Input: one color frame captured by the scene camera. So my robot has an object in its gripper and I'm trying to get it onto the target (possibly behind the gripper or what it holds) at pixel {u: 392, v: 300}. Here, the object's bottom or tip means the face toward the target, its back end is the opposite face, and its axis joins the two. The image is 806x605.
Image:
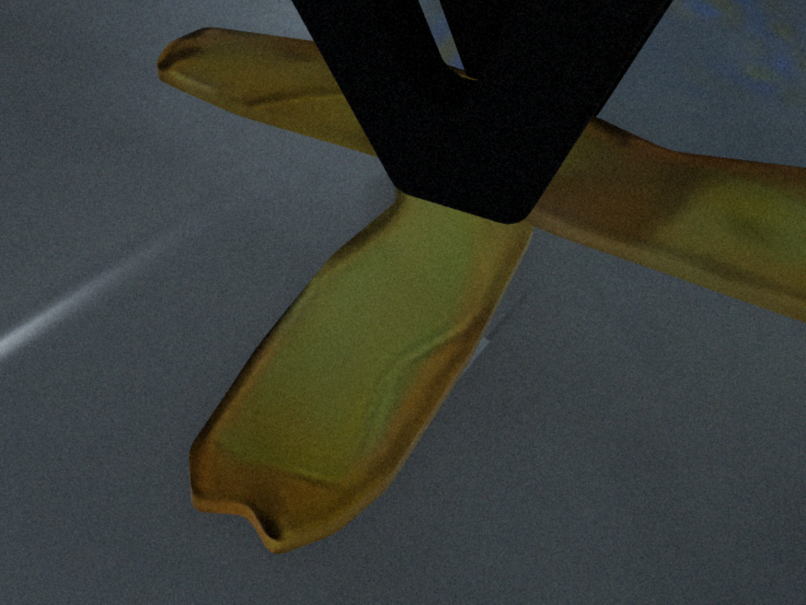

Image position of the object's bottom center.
(465,137)
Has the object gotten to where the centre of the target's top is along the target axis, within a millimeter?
No
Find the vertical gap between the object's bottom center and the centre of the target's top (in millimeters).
27.2
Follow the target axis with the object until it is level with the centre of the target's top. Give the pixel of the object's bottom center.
(444,309)
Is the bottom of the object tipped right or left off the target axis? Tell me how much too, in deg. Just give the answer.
1° right
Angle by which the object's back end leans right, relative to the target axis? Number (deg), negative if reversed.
-1
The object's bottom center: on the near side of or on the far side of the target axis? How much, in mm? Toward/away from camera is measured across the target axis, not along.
0.5 mm to the near side
